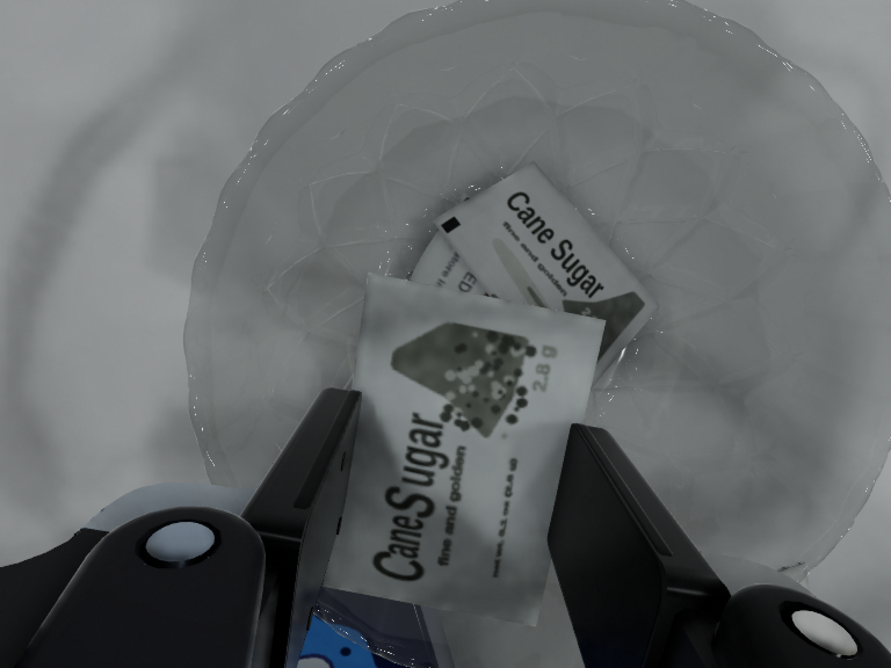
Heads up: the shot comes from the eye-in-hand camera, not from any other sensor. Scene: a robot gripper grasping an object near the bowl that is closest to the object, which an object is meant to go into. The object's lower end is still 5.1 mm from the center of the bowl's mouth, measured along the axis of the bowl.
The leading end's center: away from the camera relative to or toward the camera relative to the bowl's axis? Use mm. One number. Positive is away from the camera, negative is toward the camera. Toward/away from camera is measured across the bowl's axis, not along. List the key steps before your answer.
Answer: Leading end at (458, 461), bowl at (549, 387)
Gap along the axis ≈ 5.1 mm
Pushed straight in, it lands at (457, 448)
Its miss has a component of 32.6 px away from the camera
Scale that way ≈ 5.5 px/mm
Offset = 32.6 / 5.5 = 5.9 mm
Final answer: 5.9

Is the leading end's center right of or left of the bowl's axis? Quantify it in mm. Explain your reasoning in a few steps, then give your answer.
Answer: Leading end at (458, 461), bowl at (549, 387)
Gap along the axis ≈ 5.1 mm
Pushed straight in, it lands at (457, 448)
Its miss has a component of 105.7 px left
Scale that way ≈ 5.86 px/mm
Offset = 105.7 / 5.86 = 18.0 mm
Final answer: Left, 18.0 mm

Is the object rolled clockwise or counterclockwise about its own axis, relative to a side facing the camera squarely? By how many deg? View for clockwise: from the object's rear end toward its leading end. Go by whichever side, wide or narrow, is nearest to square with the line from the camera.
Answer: Clockwise, 13°

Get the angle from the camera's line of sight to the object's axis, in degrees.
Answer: 26°

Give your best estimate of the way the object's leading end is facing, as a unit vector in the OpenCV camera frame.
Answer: [0.00, -0.21, 0.98]

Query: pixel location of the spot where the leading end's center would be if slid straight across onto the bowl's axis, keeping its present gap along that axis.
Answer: (555, 397)
